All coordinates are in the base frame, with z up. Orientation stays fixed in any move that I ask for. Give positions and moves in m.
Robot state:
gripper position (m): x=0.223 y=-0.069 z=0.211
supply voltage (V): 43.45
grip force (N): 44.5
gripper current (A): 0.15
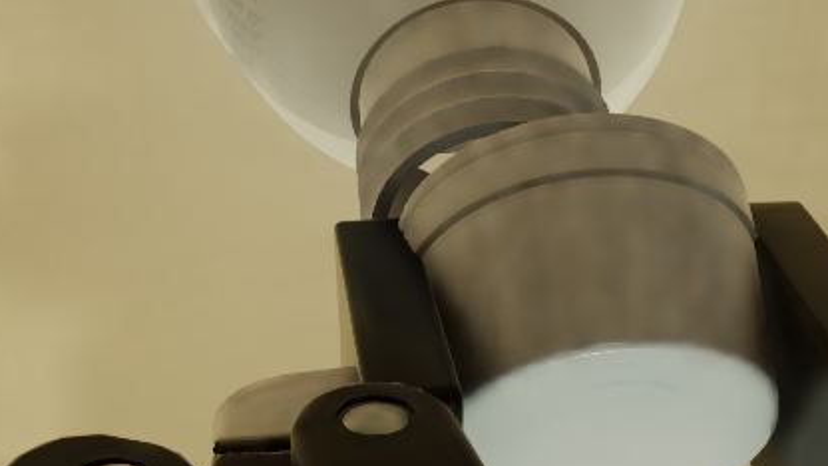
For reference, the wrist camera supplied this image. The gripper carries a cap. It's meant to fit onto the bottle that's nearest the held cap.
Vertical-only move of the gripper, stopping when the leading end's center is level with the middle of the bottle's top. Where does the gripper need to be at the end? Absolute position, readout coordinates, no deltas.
x=0.223 y=-0.069 z=0.206
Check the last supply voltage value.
43.45 V
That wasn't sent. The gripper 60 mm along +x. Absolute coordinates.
x=0.283 y=-0.069 z=0.211
